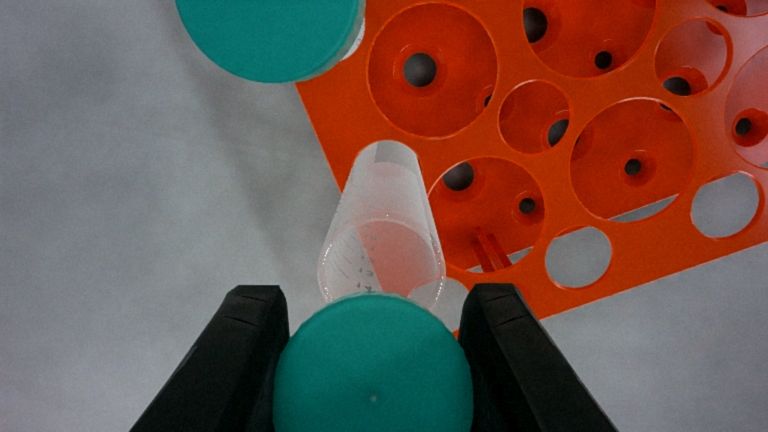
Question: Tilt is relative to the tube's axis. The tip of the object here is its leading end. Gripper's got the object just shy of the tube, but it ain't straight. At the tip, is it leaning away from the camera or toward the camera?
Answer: Away
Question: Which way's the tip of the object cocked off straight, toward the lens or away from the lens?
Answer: Away
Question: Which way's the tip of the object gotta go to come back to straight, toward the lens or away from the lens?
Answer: Toward
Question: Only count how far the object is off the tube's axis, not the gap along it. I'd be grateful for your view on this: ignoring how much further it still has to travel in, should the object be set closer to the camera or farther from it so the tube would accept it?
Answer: closer
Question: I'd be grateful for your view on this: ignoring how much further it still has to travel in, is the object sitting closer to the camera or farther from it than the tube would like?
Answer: farther
